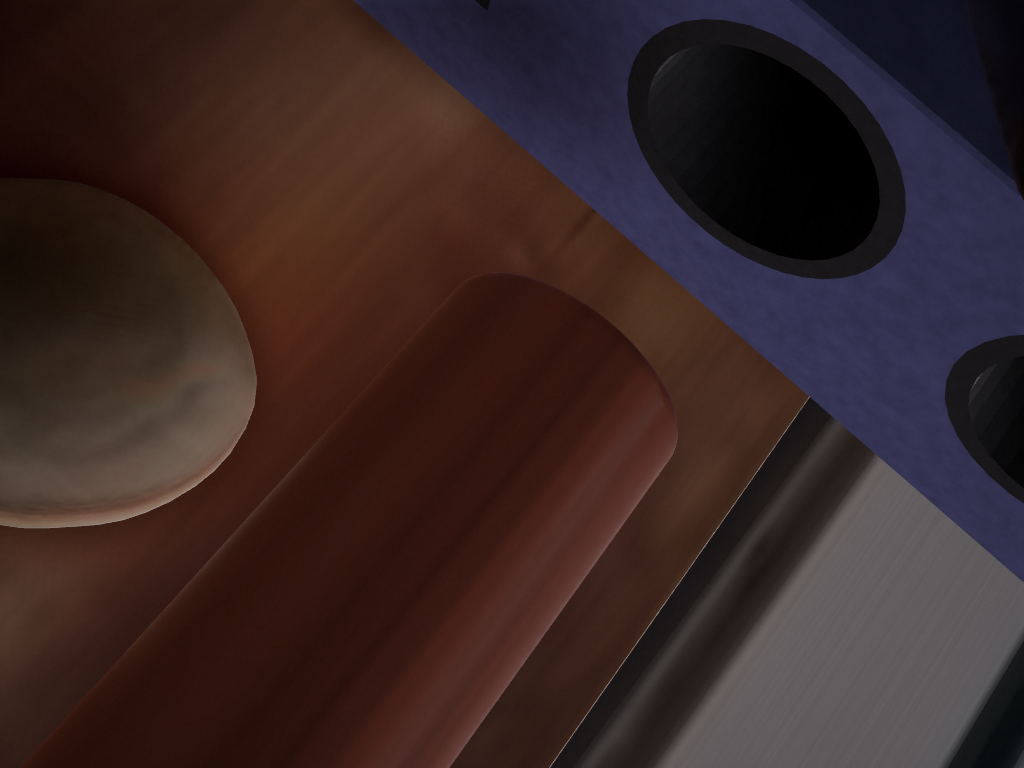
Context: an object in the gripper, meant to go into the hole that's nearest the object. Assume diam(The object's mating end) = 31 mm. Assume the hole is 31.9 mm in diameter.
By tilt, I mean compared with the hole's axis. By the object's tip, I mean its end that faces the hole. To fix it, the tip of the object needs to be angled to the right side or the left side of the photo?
It needs to be angled to the right side.

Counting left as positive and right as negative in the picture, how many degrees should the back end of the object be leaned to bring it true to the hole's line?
2°

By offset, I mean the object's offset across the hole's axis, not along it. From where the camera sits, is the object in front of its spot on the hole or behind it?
behind

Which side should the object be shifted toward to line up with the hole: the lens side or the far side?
the lens side

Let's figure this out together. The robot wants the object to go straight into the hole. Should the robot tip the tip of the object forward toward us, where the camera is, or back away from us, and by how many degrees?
Forward toward us, 5 degrees.

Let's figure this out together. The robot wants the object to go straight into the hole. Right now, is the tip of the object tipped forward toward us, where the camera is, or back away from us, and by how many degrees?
Back away from us, 5 degrees.

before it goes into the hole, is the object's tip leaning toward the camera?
no
